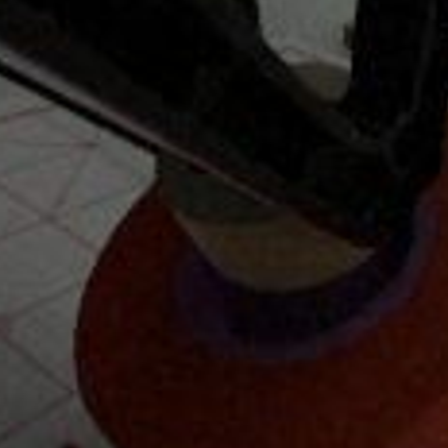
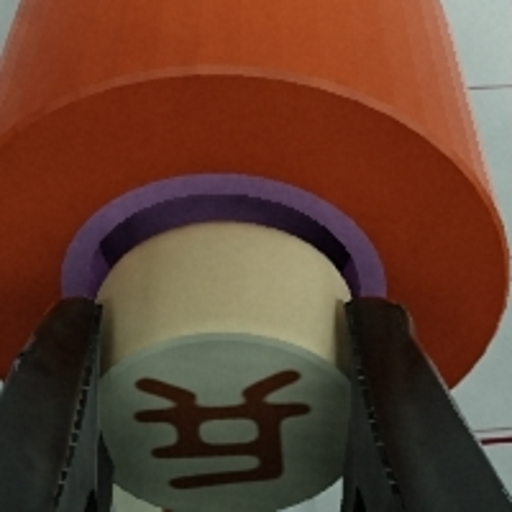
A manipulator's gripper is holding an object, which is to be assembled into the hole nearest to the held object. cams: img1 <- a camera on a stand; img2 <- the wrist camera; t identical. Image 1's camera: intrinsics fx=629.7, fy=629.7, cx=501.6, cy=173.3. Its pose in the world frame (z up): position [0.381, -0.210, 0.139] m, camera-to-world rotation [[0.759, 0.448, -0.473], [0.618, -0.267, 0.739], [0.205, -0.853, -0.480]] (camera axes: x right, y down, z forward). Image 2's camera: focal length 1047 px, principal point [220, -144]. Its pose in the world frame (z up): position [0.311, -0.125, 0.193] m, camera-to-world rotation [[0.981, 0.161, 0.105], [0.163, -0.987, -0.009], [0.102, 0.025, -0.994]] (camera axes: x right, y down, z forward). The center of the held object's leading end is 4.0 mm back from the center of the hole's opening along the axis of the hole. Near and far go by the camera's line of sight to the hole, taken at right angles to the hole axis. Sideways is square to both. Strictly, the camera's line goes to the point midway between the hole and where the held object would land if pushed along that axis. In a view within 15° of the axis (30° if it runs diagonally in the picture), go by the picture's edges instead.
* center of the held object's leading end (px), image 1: [309, 205]
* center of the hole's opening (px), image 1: [306, 239]
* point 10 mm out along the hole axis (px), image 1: [273, 188]
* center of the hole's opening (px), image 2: [222, 293]
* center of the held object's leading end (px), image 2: [224, 310]
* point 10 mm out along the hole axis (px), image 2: [219, 384]
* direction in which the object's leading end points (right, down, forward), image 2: [0.00, -0.45, 0.89]
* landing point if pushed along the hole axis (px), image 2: [225, 276]
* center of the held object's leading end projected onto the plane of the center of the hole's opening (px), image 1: [320, 225]
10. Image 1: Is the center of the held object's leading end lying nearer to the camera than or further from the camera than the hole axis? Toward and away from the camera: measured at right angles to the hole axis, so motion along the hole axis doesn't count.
further
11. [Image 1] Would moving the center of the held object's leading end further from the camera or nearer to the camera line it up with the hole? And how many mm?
1 mm nearer
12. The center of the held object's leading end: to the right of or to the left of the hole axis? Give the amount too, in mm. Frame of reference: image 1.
2 mm right
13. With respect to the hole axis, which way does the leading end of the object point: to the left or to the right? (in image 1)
left
